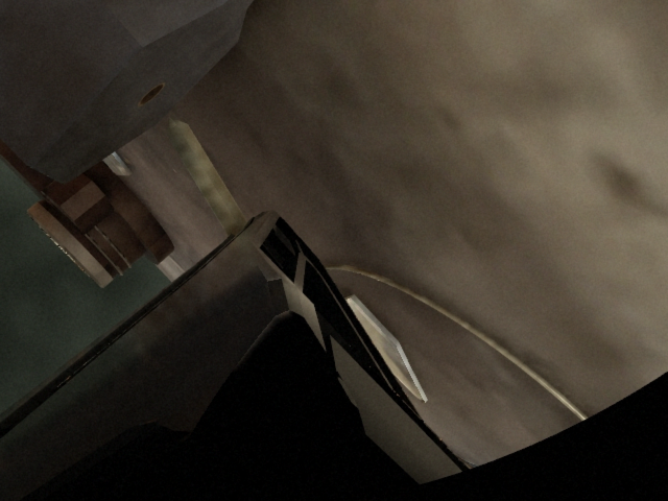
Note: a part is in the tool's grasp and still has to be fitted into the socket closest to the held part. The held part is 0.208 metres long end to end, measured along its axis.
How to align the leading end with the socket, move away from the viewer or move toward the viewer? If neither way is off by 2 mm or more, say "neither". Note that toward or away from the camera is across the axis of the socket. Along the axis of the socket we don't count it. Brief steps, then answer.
Leading end at (168, 116), socket at (151, 94)
Gap along the axis ≈ 3.2 mm
Pushed straight in, it lands at (155, 101)
Its miss has a component of 7.8 px away from the viewer
Scale that way ≈ 1.31 px/mm
Offset = 7.8 / 1.31 = 6.0 mm
=> toward
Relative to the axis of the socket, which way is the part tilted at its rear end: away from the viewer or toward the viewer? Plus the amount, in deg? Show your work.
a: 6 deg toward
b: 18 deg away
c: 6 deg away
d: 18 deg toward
If it were straight, the part would be seen about 81° from end-on
It's seen about 63° from end-on
Its rear end leans 81 - 63 = 18° toward the viewer, so its leading end points away from the viewer
=> d
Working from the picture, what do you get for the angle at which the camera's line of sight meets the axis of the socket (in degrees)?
78
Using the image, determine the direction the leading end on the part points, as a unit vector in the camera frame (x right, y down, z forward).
[-0.53, -0.84, 0.14]
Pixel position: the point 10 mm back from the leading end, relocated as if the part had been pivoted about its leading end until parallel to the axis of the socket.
(209, 161)
